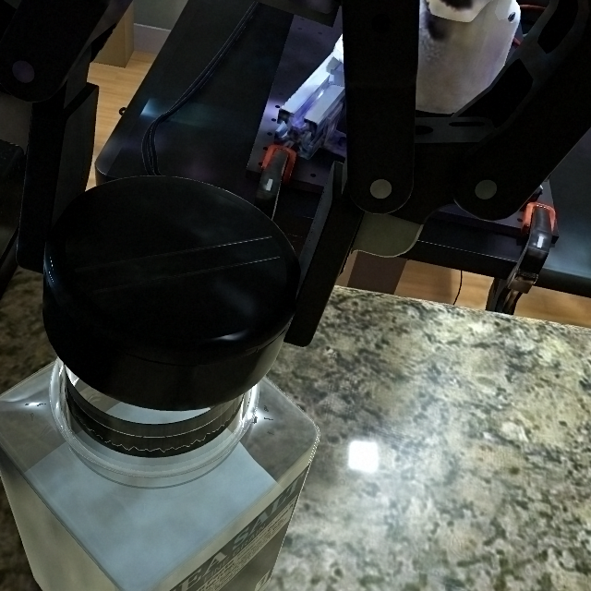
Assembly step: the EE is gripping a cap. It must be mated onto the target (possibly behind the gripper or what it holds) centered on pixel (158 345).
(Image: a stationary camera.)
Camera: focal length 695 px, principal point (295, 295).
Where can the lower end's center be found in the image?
(167, 313)
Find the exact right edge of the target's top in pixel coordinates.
(253, 346)
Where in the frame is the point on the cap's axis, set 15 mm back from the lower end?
(177, 268)
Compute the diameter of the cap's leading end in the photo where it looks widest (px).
241 px
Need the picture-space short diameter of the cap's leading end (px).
177 px
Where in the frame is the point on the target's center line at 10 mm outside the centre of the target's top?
(158, 320)
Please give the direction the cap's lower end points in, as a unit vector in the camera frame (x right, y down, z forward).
[-0.27, 0.67, 0.69]
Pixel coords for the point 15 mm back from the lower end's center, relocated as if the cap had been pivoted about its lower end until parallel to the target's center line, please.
(168, 268)
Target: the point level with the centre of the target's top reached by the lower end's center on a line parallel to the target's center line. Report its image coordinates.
(166, 358)
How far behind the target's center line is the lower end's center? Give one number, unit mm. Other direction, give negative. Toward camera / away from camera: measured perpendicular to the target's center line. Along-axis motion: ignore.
-4
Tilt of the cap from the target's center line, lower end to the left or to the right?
Left
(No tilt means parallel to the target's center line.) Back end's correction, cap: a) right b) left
b
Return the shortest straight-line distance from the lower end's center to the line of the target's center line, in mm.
4 mm
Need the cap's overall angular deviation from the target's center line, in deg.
7°
